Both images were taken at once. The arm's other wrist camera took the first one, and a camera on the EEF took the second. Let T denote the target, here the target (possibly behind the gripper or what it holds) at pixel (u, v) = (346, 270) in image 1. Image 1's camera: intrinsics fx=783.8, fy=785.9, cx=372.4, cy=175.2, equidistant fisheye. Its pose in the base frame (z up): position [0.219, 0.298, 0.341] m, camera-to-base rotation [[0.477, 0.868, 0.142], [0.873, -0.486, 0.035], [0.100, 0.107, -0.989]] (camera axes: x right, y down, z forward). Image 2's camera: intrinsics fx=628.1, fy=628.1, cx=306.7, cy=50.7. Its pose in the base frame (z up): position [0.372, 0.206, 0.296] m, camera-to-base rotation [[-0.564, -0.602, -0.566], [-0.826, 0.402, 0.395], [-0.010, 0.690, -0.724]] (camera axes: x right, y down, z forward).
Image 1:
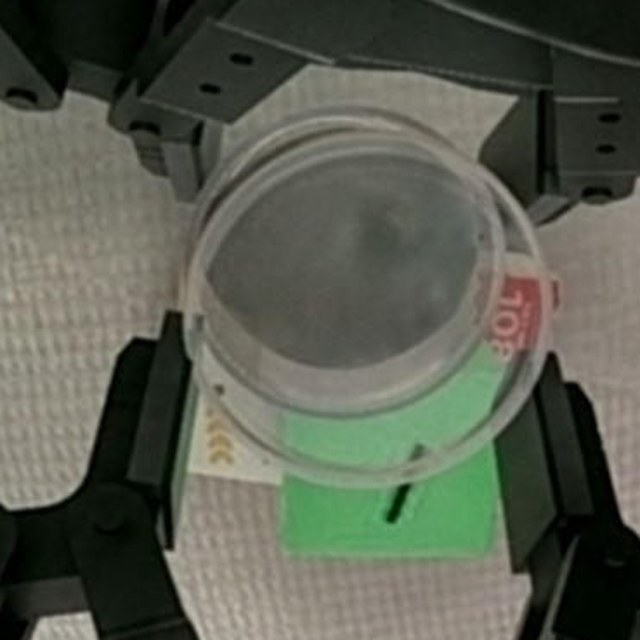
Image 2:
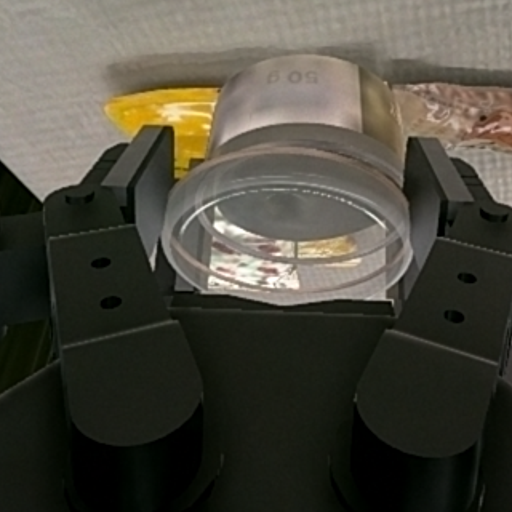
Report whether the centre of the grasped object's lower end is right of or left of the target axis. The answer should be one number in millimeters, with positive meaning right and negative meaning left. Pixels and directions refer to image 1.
3

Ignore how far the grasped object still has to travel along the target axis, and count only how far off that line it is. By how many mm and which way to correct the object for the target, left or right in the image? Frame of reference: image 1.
3 mm left

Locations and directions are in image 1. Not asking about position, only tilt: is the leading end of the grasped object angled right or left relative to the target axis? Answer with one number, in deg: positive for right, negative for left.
-1

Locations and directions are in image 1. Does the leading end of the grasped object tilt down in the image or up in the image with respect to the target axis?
Up

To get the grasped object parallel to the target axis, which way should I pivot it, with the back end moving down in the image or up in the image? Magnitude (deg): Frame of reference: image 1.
3° up

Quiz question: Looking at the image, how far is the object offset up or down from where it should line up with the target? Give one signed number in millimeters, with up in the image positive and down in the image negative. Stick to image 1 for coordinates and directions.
-6 mm

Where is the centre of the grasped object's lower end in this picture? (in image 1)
(369, 313)

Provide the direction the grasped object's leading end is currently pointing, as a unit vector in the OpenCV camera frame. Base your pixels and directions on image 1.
[-0.12, -0.15, 0.98]

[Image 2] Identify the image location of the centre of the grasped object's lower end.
(288, 227)

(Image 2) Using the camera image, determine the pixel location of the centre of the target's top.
(304, 213)

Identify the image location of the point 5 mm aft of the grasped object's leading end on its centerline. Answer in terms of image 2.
(287, 244)

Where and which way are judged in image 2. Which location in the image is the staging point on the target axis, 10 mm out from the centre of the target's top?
(304, 247)

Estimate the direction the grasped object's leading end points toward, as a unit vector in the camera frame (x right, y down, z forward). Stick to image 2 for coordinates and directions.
[0.03, -0.66, 0.75]

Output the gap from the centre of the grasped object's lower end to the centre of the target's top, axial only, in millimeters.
7

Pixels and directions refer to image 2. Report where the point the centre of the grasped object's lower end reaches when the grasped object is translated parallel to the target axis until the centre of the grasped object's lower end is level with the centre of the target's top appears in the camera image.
(289, 201)

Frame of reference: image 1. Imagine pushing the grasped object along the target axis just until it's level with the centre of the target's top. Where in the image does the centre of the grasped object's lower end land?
(365, 302)

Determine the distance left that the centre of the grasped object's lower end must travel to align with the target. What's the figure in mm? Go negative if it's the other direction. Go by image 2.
-4

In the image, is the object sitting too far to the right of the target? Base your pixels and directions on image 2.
No
